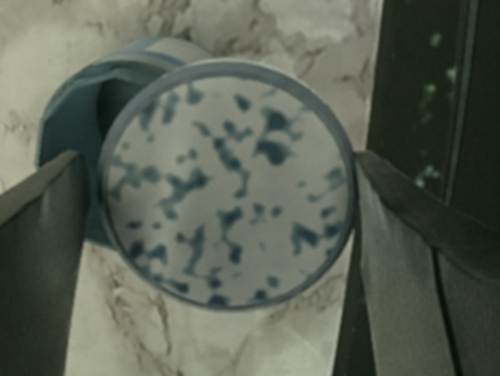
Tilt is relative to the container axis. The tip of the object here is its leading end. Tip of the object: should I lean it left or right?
Right.
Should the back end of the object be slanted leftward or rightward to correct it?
It should be slanted leftward.
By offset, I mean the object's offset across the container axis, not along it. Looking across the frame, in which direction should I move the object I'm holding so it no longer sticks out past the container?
To the left.
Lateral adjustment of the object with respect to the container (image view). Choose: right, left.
Left
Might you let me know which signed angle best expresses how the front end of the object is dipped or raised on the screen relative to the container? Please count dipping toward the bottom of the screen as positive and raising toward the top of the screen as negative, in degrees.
+5°
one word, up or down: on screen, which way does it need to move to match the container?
down
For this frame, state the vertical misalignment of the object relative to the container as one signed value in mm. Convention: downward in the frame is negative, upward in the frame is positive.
+4.0 mm
